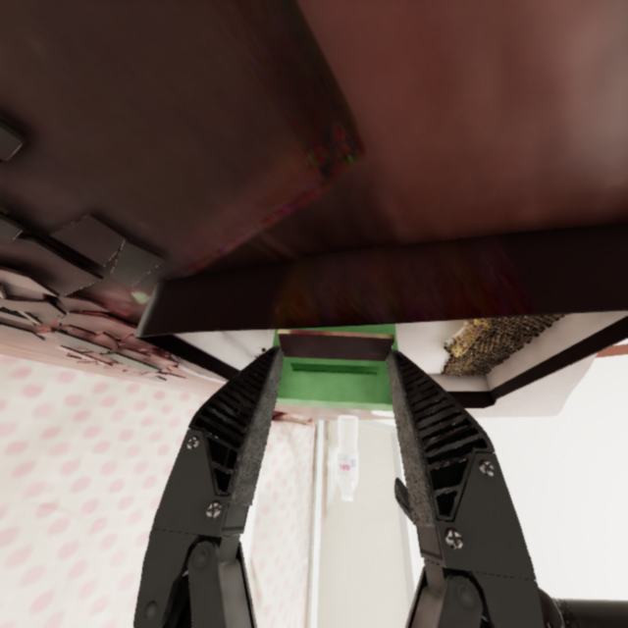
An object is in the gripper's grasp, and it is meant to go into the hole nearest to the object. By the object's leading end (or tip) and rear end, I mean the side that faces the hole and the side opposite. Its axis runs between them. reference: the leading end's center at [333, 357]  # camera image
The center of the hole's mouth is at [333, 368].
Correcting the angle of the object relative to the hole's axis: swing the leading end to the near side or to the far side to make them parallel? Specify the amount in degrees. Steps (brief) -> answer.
Leading end at [333, 357]
20 mm back along its center line: [334, 338]
If it were straight, that would be at [333, 344]
The difference has a component of 6.4 px to the far side
At about 1.81 px/mm, that's 6.4 / 1.81 = 3.5 mm
Its rear end leans asin(3.5 / 20) = 10° that way, so its leading end points to the near side
So: far side, 10°
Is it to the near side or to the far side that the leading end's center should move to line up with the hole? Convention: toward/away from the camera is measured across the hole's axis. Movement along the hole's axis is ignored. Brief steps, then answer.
Leading end at [333, 357], hole at [333, 368]
Gap along the axis ≈ 28.1 mm
Pushed straight in, it lands at [333, 371]
Its miss has a component of 3.3 px to the near side
Scale that way ≈ 1.44 px/mm
Offset = 3.3 / 1.44 = 2.3 mm
So: far side
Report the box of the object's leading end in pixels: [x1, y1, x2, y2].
[284, 353, 384, 362]
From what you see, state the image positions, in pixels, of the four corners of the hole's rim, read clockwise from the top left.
[289, 363], [379, 366], [380, 374], [288, 370]
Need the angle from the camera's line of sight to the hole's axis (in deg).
17°
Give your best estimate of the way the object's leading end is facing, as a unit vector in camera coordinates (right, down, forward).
[0.05, 0.65, 0.76]
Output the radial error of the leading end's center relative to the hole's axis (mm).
2.3 mm
